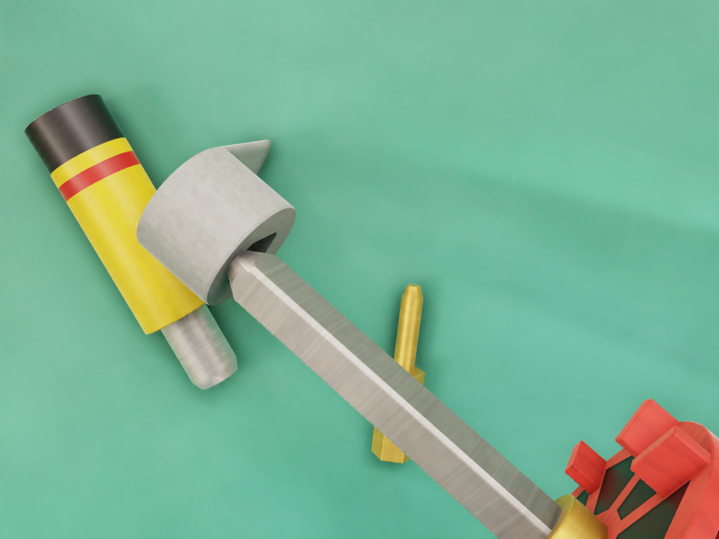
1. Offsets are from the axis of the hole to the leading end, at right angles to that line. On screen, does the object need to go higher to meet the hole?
Yes

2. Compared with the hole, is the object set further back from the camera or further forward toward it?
Further forward

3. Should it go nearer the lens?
No
